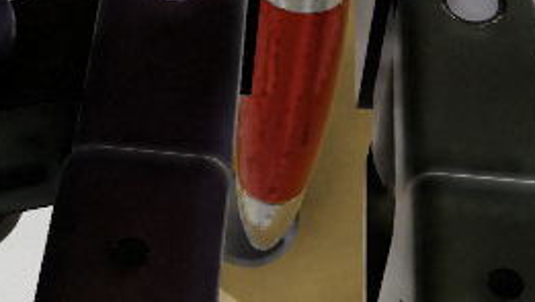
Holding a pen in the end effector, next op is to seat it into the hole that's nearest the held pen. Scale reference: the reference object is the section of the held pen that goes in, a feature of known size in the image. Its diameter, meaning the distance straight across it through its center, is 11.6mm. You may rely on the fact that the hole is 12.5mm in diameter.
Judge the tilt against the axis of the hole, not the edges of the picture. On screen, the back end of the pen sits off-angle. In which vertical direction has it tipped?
Up
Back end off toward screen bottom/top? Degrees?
Toward screen top, 22°
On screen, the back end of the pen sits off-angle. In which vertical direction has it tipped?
Up
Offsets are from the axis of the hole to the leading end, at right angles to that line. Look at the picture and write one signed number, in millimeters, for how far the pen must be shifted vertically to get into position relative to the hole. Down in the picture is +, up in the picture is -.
-3.7 mm
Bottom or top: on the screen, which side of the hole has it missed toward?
bottom
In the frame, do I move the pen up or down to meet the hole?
up
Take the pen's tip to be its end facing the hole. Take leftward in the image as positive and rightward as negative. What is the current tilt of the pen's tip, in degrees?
4°
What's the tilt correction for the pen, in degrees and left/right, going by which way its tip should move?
4° right
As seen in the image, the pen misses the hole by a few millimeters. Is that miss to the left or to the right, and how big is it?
To the right, 1.9 mm
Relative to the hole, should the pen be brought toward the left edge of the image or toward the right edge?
It should be brought toward the left edge.
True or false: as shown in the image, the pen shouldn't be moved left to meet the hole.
False
